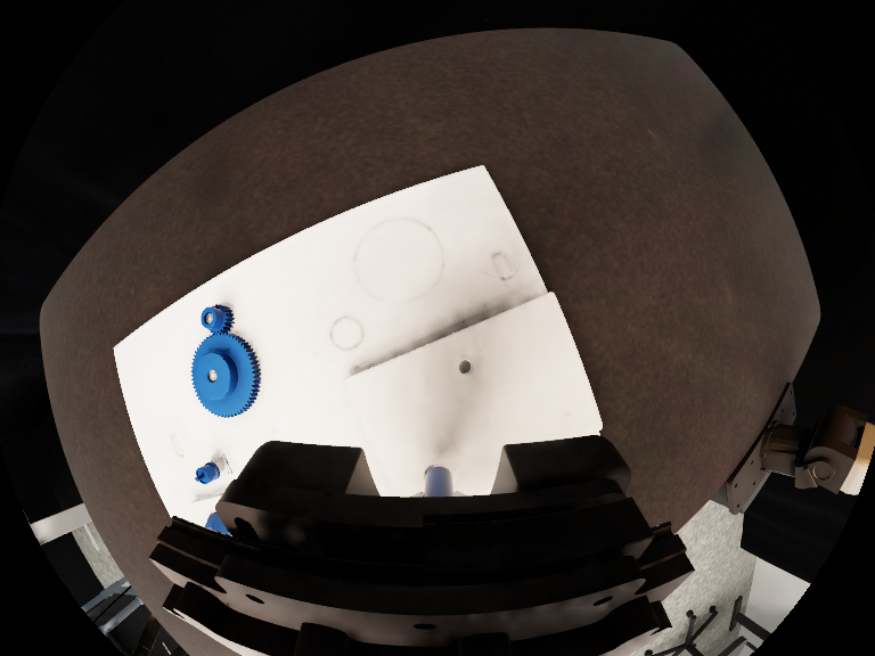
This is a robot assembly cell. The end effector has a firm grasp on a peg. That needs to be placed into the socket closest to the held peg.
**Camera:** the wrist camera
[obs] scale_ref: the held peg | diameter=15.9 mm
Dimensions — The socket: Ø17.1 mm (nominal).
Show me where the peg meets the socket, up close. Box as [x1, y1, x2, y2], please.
[360, 420, 480, 540]
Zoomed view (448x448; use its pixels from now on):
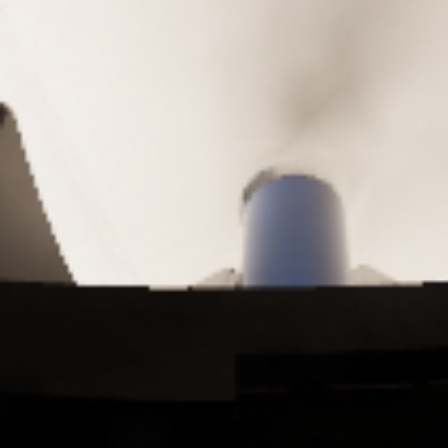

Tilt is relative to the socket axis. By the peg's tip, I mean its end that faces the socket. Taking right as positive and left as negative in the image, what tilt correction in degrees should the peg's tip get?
-4°

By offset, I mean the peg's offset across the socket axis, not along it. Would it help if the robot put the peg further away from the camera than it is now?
Yes

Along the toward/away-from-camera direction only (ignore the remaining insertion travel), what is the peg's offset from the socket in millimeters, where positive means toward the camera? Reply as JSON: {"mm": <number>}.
{"mm": 5.2}

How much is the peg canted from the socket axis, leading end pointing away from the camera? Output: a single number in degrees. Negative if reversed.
-4

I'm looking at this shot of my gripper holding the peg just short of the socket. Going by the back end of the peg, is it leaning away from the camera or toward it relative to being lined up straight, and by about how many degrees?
Away from the camera, 4°
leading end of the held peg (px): (295, 216)
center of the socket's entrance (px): (289, 208)
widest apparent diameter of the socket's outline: 100 px
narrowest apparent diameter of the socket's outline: 89 px
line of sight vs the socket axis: 22 degrees
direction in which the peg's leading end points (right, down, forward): [0.00, 0.01, 1.00]
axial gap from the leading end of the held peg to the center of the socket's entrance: 1.66 cm
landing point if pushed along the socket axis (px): (289, 180)
